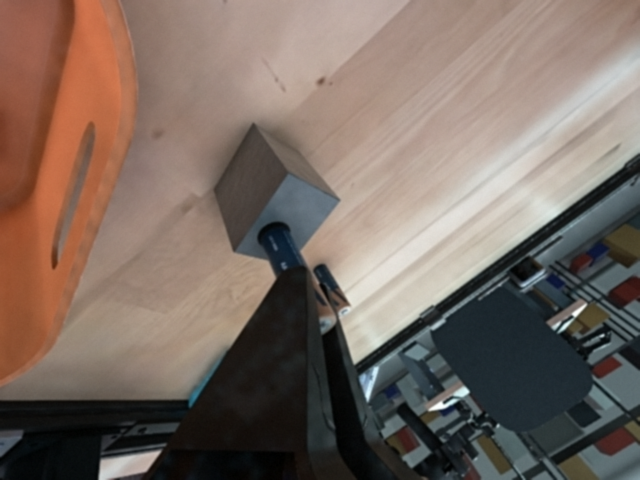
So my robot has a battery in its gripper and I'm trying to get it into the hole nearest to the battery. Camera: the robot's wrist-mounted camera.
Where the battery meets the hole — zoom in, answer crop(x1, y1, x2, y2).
crop(220, 190, 320, 290)
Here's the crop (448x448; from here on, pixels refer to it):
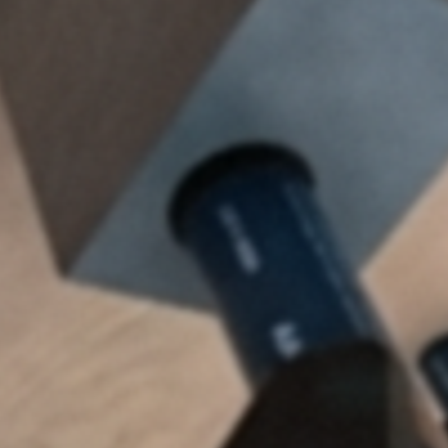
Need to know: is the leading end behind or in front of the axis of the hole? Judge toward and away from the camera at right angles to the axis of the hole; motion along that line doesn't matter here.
behind
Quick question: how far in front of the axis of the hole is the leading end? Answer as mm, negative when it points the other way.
-2
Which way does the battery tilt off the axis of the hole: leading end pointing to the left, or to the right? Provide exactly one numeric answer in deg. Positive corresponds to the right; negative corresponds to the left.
0
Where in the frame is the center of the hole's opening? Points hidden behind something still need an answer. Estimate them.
(242, 203)
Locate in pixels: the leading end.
(249, 217)
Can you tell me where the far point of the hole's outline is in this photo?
(266, 251)
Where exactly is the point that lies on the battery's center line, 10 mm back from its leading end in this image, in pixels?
(280, 282)
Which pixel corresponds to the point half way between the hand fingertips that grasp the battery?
(380, 402)
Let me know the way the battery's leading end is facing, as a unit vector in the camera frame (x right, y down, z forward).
[-0.41, -0.64, 0.64]
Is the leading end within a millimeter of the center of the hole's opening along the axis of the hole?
yes
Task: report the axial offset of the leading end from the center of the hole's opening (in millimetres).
1
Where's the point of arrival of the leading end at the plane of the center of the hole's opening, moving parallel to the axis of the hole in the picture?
(247, 214)
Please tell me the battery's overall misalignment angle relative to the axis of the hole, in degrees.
0
